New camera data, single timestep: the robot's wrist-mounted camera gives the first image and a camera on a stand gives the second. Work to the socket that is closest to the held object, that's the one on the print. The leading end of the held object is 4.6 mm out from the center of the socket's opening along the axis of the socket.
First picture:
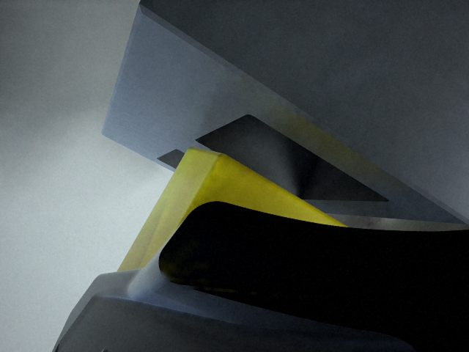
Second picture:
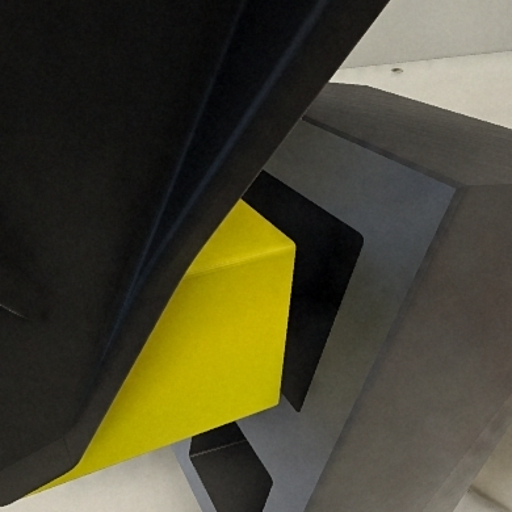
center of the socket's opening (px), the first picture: (280, 167)
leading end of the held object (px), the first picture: (264, 184)
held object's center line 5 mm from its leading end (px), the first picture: (252, 206)
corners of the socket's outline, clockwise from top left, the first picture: (194, 140), (249, 113), (391, 201), (300, 199)
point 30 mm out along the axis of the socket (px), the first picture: (218, 311)
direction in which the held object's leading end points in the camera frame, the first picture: [0.49, -0.87, 0.04]
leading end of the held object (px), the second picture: (240, 283)
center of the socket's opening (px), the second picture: (269, 282)
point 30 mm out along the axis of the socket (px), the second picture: (81, 307)
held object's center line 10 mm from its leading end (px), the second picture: (182, 299)
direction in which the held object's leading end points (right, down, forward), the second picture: [0.92, -0.28, 0.27]
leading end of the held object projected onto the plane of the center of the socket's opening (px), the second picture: (264, 280)
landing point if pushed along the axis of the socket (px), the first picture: (273, 163)
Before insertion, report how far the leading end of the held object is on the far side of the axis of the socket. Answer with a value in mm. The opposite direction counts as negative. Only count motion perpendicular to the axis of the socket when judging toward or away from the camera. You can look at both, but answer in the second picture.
1.5
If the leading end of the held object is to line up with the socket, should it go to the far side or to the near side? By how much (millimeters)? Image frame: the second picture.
near side, 1.5 mm
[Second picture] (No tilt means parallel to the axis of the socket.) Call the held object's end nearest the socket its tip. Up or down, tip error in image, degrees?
Up 7.9°
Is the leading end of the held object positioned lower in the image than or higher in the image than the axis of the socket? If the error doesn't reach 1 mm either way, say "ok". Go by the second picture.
ok
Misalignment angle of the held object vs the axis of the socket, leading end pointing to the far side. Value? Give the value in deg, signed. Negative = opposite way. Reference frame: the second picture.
-6.9
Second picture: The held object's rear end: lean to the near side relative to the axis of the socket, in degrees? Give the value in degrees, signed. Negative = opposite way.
-6.9
